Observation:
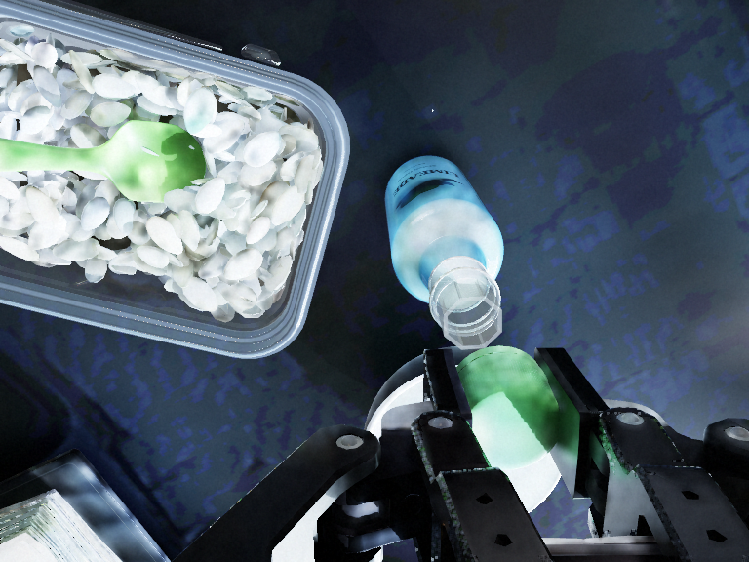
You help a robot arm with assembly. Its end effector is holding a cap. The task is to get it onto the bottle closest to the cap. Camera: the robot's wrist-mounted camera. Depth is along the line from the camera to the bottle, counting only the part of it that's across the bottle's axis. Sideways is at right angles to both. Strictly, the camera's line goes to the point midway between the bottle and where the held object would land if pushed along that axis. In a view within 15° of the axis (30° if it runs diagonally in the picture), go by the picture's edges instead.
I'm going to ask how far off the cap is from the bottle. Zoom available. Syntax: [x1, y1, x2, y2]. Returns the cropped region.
[350, 270, 560, 480]
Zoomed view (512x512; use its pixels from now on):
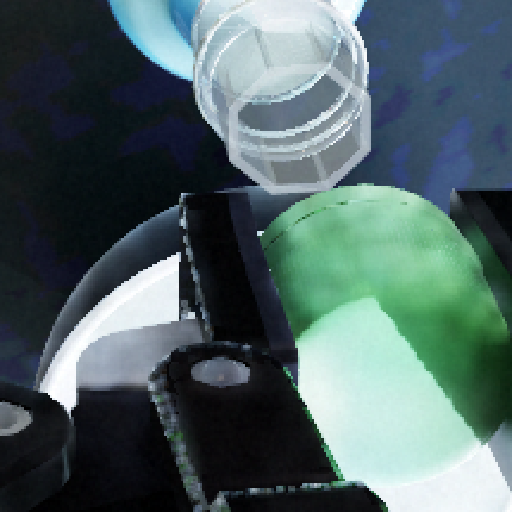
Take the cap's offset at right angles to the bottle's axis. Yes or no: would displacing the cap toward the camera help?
No
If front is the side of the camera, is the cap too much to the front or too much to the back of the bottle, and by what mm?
Too much to the front, 3.6 mm.
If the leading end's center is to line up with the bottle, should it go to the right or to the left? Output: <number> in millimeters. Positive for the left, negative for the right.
0.0
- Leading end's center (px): [355, 284]
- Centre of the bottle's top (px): [299, 129]
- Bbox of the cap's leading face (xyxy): [240, 184, 471, 378]
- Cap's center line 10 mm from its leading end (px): [374, 339]
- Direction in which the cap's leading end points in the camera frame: [-0.01, -0.40, 0.91]
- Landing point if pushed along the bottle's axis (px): [291, 107]
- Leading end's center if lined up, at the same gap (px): [365, 311]
